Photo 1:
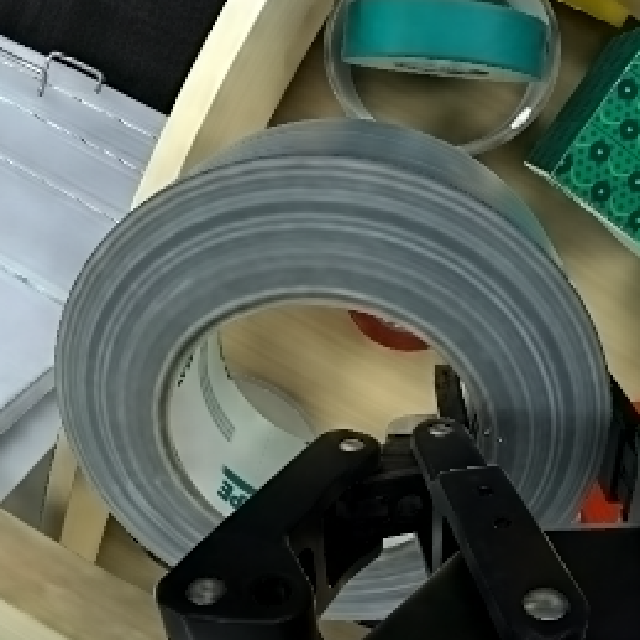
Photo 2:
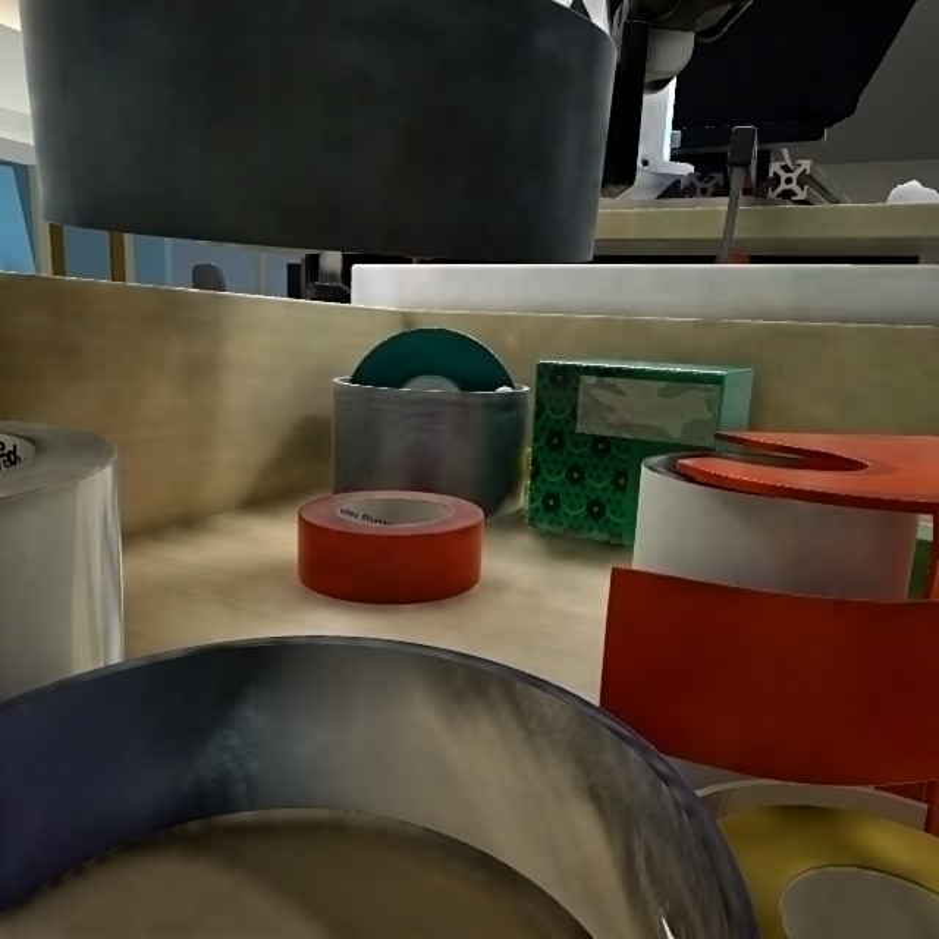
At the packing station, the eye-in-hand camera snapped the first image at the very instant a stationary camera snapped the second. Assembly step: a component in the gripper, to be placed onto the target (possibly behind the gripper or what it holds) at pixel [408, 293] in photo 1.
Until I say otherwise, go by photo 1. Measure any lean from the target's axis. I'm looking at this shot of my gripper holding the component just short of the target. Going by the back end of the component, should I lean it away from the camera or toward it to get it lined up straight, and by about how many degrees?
Toward the camera, 7°
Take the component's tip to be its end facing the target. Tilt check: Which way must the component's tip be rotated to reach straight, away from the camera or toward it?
The tip must be rotated 7° away from the camera.
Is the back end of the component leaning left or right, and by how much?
Right, 3°
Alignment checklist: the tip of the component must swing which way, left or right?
right
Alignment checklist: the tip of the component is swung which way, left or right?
left
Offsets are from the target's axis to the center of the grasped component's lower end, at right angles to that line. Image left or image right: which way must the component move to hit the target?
Image right
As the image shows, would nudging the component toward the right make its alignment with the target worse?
No
